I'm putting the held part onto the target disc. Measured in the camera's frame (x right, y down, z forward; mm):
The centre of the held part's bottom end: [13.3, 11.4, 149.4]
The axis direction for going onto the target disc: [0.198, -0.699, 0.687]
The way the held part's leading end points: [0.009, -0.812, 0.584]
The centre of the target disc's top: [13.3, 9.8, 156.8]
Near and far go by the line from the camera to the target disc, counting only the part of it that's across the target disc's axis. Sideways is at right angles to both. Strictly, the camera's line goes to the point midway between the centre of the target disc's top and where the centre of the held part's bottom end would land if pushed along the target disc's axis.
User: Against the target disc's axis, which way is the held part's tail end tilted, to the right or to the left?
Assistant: right
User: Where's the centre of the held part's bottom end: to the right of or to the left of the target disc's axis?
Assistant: right
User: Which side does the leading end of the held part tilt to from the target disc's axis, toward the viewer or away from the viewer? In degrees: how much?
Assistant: 8° toward
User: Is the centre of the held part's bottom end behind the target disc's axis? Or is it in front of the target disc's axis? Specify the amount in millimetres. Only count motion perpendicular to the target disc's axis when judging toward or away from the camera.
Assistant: 4.3 mm in front
